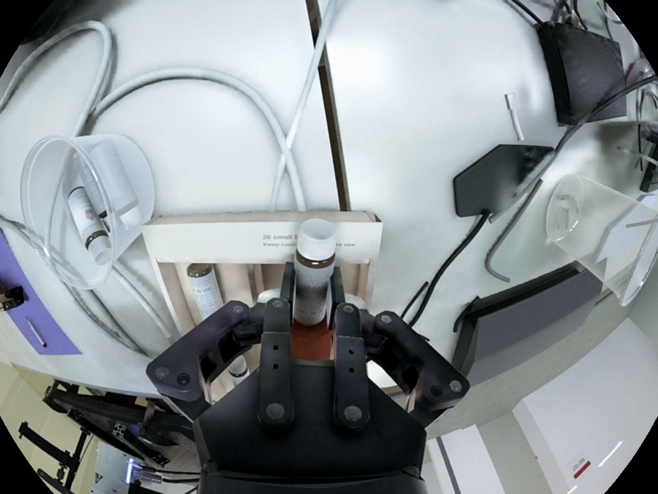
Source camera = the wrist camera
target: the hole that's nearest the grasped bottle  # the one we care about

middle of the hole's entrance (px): [308, 314]
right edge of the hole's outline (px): [326, 313]
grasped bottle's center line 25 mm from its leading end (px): [310, 292]
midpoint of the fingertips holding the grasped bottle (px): [312, 276]
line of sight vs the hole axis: 47°
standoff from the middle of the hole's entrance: 2.5 mm
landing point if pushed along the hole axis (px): [308, 316]
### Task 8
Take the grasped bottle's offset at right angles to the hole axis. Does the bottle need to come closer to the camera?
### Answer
No.
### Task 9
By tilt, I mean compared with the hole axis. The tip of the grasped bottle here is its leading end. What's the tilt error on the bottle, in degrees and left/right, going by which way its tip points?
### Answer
5° left
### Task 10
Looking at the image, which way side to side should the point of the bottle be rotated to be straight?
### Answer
Right
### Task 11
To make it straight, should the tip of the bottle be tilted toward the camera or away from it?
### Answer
The tip should be tilted 11° toward the camera.
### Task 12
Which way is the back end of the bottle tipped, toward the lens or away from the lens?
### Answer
Toward the lens
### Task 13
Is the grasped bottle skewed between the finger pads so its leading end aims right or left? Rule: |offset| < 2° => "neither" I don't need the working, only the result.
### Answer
neither
